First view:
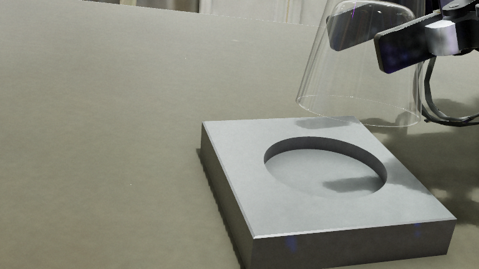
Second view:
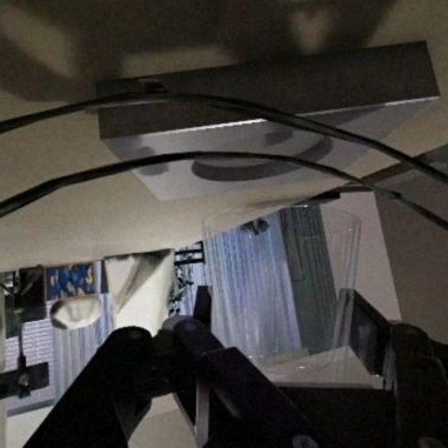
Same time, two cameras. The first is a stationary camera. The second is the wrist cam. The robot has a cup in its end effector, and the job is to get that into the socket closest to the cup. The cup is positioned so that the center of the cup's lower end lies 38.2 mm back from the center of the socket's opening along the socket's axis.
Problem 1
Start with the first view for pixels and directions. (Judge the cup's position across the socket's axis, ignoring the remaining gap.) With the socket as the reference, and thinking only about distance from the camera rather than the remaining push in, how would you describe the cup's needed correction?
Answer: Closer to the camera
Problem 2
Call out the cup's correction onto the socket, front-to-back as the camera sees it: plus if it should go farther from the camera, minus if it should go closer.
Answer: -6.5 mm
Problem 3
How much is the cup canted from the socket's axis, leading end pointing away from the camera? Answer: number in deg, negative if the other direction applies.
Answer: -11
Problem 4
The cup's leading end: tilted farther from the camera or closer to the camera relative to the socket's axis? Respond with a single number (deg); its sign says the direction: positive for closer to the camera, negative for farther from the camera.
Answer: 11
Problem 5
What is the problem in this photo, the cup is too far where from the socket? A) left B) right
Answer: B
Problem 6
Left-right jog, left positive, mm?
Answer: 13.5 mm
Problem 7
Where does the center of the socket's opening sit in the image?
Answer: [324, 164]
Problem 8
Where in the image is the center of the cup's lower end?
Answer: [357, 109]
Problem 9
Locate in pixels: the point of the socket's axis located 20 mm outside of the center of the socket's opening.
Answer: [329, 136]
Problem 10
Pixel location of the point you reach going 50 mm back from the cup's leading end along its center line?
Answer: [371, 27]
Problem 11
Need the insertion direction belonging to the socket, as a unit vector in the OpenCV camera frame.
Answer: [-0.08, 0.89, 0.45]
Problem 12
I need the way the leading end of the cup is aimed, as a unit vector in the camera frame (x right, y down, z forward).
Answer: [-0.11, 0.95, 0.28]
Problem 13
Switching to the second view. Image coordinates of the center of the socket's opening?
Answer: [260, 161]
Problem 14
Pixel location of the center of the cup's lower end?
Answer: [277, 224]
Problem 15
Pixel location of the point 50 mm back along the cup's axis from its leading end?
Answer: [278, 331]
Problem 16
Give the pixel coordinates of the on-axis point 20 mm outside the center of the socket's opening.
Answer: [266, 195]
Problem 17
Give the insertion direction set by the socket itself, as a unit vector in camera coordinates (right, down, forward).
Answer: [-0.13, -0.98, 0.16]
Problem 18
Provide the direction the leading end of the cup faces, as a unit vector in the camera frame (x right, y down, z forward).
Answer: [0.04, -0.97, 0.24]
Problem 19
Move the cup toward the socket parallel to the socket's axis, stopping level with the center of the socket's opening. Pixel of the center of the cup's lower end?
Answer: [265, 151]
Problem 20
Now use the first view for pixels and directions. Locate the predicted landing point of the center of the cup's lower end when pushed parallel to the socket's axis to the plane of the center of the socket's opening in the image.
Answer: [346, 163]
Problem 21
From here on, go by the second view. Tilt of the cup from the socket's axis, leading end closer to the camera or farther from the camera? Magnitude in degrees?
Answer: Farther, 6°
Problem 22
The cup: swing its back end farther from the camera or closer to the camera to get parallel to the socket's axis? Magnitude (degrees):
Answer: Farther, 6°
